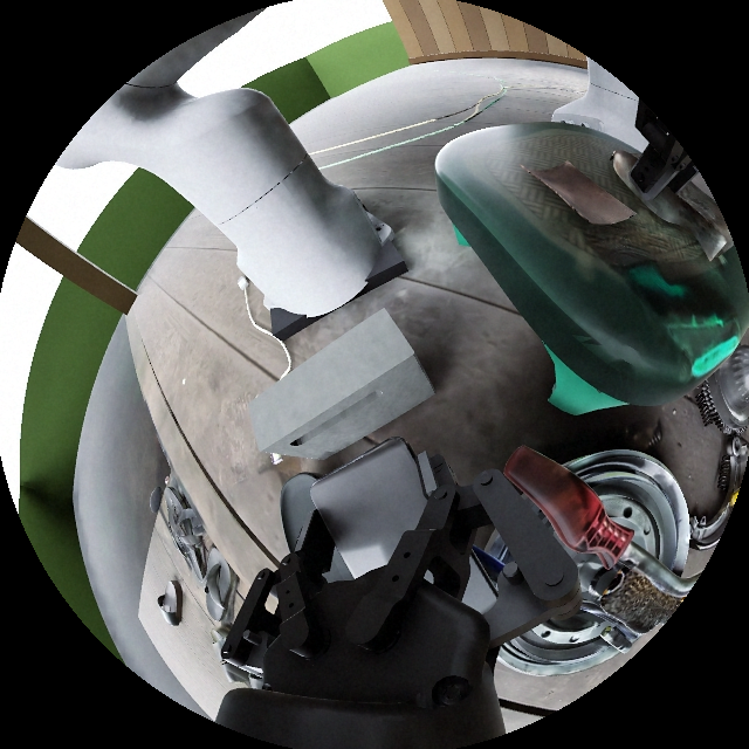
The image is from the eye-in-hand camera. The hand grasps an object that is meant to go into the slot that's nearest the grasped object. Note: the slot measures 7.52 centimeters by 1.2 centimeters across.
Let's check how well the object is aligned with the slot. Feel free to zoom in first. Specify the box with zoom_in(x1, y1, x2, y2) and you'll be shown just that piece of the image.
zoom_in(230, 350, 490, 610)
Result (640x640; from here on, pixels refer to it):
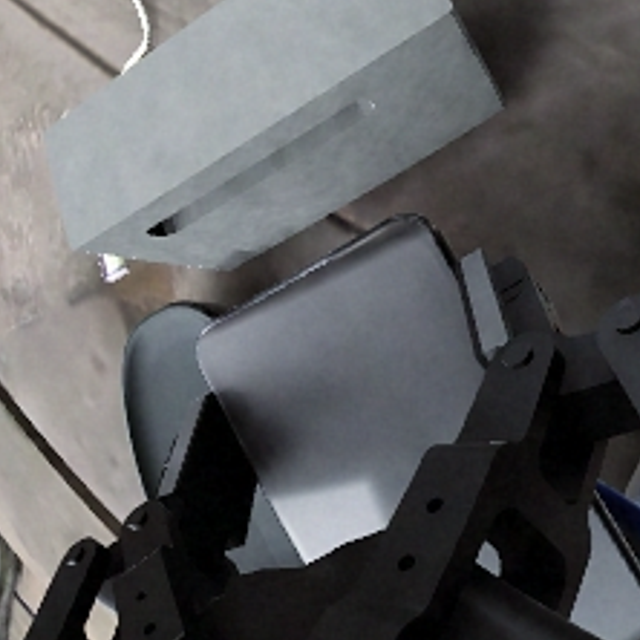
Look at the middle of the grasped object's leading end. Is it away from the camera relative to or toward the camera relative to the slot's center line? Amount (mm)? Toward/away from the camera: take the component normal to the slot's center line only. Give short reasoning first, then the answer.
Leading end at [297, 273], slot at [255, 174]
Gap along the axis ≈ 31.7 mm
Pushed straight in, it lands at [250, 164]
Its miss has a component of 11.0 px toward the camera
Scale that way ≈ 1.48 px/mm
Offset = 11.0 / 1.48 = 7.4 mm
So: Toward, 7.4 mm
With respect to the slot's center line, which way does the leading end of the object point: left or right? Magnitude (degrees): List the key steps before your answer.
Leading end at [297, 273]
50 mm back along its center line: [395, 453]
If it were straight, that would be at [385, 459]
The difference has a component of 11.4 px right
At about 4.33 px/mm, that's 11.4 / 4.33 = 2.6 mm
Its rear end leans asin(2.6 / 50) = 3° that way, so its leading end points left
So: Left, 3 degrees
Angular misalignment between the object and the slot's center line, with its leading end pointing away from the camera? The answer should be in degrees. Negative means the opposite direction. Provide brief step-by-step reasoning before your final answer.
If it were straight, the object would be seen about 77° from end-on
It's seen about 80° from end-on
Its rear end leans 80 - 77 = 3° away from the camera, so its leading end points toward the camera
So: -3
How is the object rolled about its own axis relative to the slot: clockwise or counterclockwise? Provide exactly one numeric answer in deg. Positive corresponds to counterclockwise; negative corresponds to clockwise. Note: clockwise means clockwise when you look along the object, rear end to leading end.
0
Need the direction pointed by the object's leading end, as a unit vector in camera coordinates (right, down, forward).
[-0.47, -0.78, 0.41]
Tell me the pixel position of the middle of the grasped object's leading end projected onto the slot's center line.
[300, 279]
